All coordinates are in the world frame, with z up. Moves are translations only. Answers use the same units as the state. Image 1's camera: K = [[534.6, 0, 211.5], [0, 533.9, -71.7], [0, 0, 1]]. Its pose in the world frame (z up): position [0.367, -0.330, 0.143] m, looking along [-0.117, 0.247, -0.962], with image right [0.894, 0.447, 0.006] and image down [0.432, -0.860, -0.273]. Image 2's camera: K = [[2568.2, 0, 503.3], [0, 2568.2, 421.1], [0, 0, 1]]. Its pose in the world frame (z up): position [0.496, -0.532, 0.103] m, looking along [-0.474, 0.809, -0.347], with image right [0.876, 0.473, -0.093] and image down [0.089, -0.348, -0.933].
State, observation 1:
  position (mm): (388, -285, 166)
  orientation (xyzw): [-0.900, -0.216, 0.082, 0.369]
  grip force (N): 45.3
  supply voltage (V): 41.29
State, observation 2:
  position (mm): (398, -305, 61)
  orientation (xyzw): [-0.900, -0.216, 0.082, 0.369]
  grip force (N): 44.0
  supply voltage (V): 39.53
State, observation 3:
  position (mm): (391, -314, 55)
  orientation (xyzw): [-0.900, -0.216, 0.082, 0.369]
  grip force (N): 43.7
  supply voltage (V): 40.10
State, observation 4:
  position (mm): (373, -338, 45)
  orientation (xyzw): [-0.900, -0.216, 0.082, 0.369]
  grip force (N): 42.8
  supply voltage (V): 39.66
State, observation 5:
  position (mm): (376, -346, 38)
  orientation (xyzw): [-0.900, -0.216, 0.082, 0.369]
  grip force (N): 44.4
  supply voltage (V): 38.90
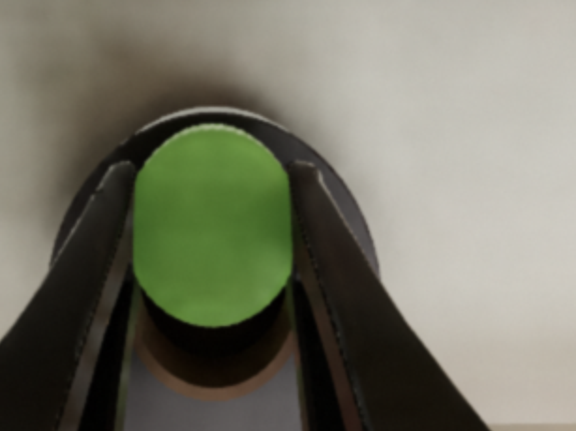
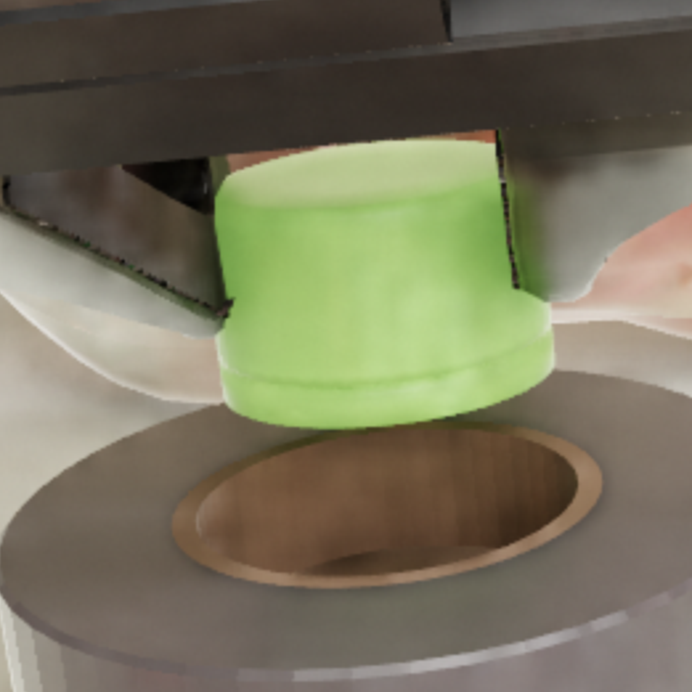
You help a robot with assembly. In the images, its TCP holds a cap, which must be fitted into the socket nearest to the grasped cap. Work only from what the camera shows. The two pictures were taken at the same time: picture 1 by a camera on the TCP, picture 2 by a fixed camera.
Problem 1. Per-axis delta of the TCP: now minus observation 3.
(-15, -32, -17)
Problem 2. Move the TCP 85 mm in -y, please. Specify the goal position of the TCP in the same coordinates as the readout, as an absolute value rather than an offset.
(376, -431, 38)
